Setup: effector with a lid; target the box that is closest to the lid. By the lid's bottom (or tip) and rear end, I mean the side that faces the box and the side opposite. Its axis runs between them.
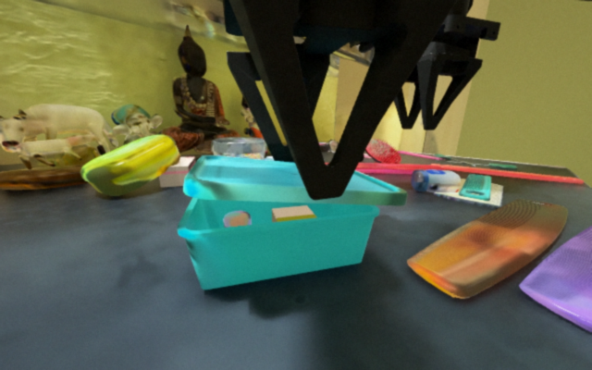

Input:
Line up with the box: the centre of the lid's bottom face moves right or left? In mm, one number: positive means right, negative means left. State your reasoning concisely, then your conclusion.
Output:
Bottom at (295, 182), box at (280, 200)
Gap along the axis ≈ 14.1 mm
Pushed straight on, it lands at (295, 205)
Its miss has a component of 15.0 px right
Scale that way ≈ 1.62 px/mm
Offset = 15.0 / 1.62 = 9.3 mm
=> -9.3

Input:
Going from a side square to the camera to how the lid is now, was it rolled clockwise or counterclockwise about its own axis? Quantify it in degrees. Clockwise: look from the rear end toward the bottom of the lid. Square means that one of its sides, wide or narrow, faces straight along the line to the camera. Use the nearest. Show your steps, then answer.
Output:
Across its bottom, its midline runs from (192, 176) to (374, 187)
Square to the camera, that would run from (202, 169) to (388, 195)
So it's rolled about 18° counterclockwise
=> Counterclockwise, 18°

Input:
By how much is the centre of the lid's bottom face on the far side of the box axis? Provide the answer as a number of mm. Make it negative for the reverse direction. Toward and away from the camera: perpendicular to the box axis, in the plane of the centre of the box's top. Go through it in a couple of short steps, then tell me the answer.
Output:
Bottom at (295, 182), box at (280, 200)
Gap along the axis ≈ 14.1 mm
Pushed straight on, it lands at (295, 205)
Its miss has a component of 5.2 px to the near side
Scale that way ≈ 0.58 px/mm
Offset = 5.2 / 0.58 = 9.0 mm
=> -9.0

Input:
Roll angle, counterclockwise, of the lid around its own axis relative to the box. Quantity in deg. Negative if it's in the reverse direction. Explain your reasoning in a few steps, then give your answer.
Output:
Across its bottom, its midline runs from (192, 176) to (374, 187)
Matched to the box, that would run from (192, 175) to (375, 188)
So it's rolled about 1° counterclockwise
=> 1

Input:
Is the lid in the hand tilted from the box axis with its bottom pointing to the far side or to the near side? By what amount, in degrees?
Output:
Near side, 2°

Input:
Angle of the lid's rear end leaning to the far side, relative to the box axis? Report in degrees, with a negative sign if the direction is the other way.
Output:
2

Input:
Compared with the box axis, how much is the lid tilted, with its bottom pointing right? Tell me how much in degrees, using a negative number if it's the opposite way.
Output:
-7

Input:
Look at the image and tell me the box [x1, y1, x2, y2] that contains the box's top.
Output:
[170, 181, 388, 237]
